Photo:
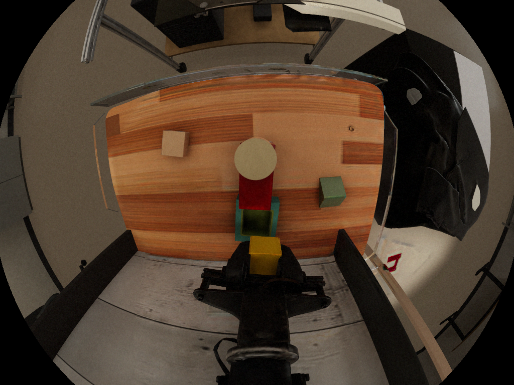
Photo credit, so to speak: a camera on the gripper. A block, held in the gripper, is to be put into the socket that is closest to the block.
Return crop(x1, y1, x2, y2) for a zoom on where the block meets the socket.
crop(220, 190, 320, 290)
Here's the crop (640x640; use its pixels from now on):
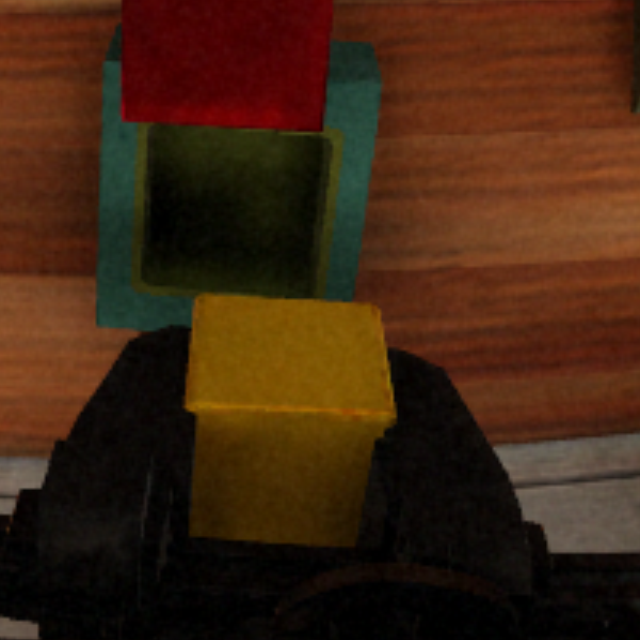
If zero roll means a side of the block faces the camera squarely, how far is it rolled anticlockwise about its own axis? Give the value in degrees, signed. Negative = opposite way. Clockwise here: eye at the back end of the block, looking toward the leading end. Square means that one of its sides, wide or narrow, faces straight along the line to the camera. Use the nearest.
-5.8
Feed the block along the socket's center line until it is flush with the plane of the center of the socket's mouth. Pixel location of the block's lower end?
(278, 264)
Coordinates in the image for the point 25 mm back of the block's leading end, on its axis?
(282, 472)
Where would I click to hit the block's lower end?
(280, 372)
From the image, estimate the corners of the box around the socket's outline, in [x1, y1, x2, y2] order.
[140, 122, 333, 298]
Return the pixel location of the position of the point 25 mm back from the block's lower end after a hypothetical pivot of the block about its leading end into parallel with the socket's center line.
(281, 471)
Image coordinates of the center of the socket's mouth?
(234, 214)
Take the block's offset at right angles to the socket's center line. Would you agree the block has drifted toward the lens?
No
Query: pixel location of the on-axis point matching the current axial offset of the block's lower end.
(228, 316)
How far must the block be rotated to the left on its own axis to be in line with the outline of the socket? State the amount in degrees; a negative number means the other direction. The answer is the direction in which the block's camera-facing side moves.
-0.5
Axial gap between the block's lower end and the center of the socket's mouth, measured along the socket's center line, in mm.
34.8 mm
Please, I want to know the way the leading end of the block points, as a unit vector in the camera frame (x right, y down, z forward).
[0.02, -0.32, 0.95]
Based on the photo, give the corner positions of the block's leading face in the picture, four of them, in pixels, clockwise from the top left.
(195, 289), (380, 300), (358, 445), (186, 436)
